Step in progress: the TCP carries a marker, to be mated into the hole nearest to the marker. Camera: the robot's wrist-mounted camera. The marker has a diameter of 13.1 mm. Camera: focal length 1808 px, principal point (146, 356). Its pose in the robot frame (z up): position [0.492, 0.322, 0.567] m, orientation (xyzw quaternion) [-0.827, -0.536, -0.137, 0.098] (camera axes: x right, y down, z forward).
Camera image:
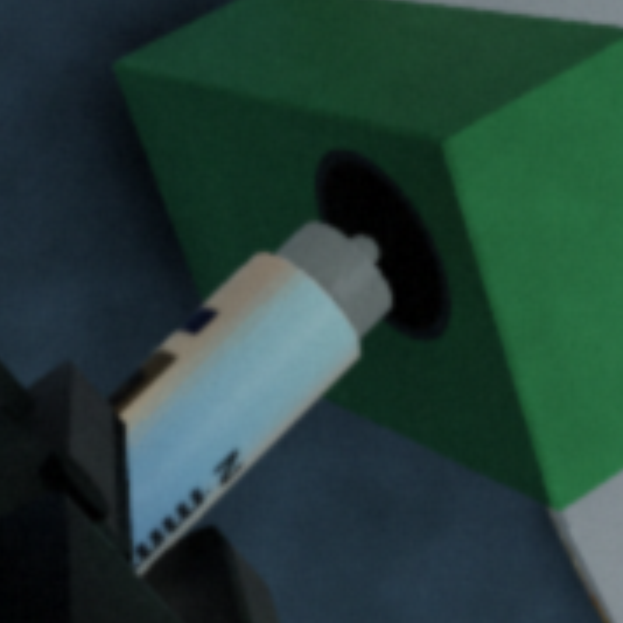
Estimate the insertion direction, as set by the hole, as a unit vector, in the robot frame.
[-0.08, 1.00, 0.00]
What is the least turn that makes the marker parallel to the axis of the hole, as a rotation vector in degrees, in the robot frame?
[0, 0, -14]
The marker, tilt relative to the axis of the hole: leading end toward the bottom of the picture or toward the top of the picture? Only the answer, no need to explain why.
Up
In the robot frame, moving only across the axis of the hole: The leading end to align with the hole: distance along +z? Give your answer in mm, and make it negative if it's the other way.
-7.4
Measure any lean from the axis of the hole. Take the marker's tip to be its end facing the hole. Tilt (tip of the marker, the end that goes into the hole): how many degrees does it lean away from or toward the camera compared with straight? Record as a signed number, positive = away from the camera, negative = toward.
-3°
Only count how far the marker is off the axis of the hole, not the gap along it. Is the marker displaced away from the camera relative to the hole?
No
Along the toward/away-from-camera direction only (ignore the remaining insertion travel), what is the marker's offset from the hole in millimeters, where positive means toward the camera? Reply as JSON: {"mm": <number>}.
{"mm": 7.6}
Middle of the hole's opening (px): (380, 246)
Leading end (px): (373, 241)
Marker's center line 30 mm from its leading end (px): (143, 466)
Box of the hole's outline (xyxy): [323, 161, 441, 329]
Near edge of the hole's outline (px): (418, 224)
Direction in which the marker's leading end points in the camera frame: [0.70, -0.67, 0.25]
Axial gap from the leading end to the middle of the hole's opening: 4.1 mm
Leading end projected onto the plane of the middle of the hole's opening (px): (407, 221)
